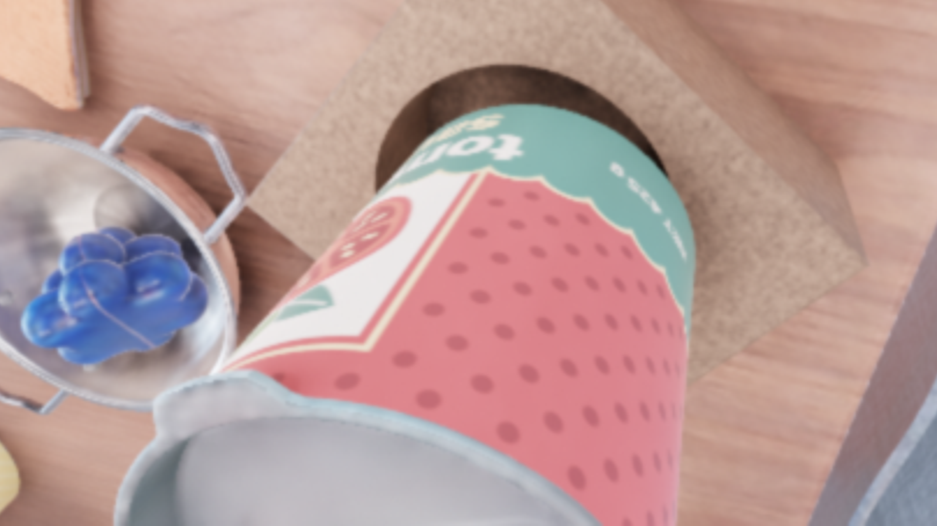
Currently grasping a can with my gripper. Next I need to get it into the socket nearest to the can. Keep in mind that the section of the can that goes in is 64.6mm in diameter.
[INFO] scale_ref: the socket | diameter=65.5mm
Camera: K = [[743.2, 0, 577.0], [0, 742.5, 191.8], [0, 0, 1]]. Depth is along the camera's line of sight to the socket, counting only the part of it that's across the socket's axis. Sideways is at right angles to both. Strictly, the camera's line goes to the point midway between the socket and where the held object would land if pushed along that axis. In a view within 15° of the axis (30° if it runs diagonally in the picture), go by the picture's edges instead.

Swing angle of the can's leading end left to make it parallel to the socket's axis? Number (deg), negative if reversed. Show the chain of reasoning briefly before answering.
Leading end at (539, 247)
50 mm back along its center line: (465, 421)
If it were straight, that would be at (467, 418)
The difference has a component of 0.4 px left
At about 6.63 px/mm, that's 0.4 / 6.63 = 0.1 mm
Its tail end leans asin(0.1 / 50) = 0° that way
=> 0
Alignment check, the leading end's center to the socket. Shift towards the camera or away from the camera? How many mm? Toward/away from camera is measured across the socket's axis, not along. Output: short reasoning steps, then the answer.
Leading end at (539, 247), socket at (521, 213)
Gap along the axis ≈ 4.6 mm
Pushed straight in, it lands at (544, 236)
Its miss has a component of 11.2 px away from the camera
Scale that way ≈ 3.96 px/mm
Offset = 11.2 / 3.96 = 2.8 mm
=> Towards, 2.8 mm
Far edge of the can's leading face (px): (490, 351)
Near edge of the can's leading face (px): (601, 119)
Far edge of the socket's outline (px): (472, 322)
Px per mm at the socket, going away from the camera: 4.0
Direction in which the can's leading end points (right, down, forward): [0.18, -0.46, 0.87]
